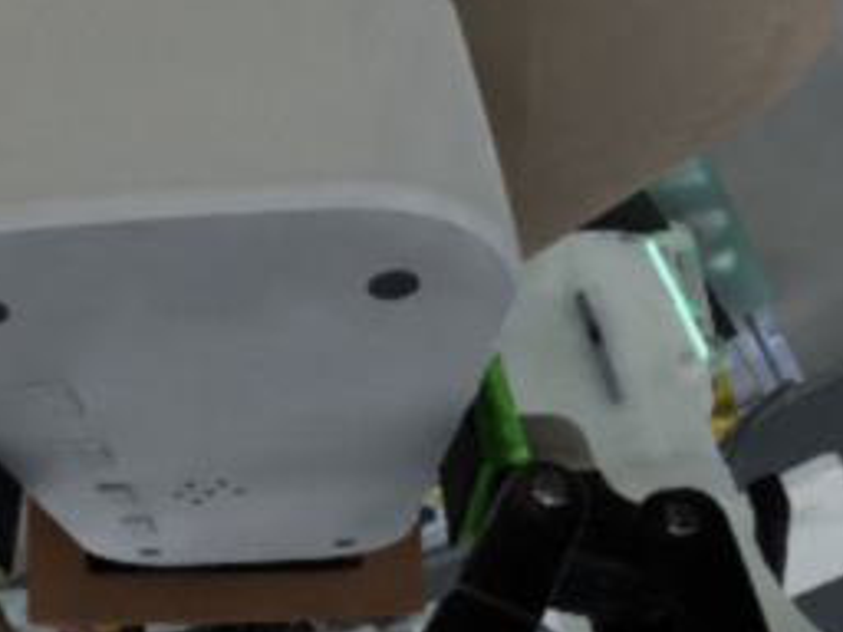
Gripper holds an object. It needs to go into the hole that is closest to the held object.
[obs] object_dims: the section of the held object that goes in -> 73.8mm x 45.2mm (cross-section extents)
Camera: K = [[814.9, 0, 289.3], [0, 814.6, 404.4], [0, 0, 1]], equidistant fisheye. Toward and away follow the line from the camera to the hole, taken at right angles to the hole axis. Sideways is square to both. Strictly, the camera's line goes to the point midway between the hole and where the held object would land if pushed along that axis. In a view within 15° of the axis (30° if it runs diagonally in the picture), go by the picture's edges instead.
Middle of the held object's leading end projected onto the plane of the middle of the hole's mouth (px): (231, 484)
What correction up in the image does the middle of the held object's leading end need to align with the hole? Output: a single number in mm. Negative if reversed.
0.5
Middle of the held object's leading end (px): (246, 475)
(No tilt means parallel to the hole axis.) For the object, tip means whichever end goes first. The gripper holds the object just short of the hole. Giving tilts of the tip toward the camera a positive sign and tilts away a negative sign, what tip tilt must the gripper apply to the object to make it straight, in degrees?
+10°
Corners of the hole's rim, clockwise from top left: (87, 392), (355, 403), (363, 570), (86, 573)
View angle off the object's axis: 20°
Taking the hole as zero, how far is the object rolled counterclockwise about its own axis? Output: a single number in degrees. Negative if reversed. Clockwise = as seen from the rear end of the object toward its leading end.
0
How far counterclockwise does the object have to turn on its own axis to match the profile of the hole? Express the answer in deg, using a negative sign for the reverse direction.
0
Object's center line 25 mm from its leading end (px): (239, 438)
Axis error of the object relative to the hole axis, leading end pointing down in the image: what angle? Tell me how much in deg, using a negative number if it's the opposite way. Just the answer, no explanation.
18
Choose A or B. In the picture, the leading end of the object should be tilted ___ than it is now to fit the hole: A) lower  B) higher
B
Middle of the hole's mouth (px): (228, 484)
